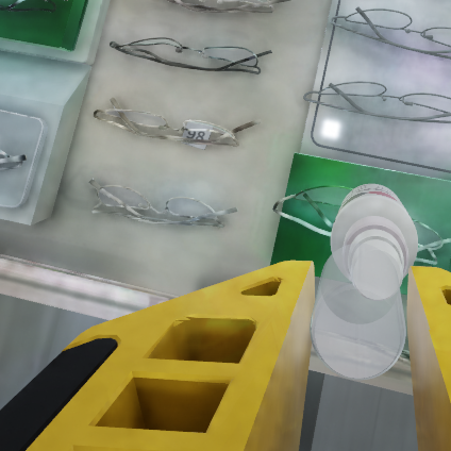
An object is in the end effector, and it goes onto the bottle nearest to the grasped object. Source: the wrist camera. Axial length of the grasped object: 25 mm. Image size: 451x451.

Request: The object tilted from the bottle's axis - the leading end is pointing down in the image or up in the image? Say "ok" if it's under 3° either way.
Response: Up

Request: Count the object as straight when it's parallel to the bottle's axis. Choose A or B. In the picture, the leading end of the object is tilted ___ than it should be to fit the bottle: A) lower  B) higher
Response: B

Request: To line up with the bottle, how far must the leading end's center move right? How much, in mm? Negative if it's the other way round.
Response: +4.0

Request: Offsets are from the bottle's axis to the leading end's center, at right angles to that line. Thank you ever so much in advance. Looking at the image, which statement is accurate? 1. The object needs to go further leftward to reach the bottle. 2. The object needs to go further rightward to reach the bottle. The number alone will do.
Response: 2

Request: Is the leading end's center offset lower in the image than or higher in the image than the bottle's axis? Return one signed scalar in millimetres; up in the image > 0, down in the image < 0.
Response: +2.3

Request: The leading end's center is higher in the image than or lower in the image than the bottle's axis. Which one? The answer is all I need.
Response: Higher
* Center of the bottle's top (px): [376, 274]
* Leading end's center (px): [359, 283]
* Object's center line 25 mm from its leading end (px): [357, 333]
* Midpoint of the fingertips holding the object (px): [357, 286]
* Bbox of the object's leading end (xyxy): [320, 243, 398, 324]
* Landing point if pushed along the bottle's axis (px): [360, 264]
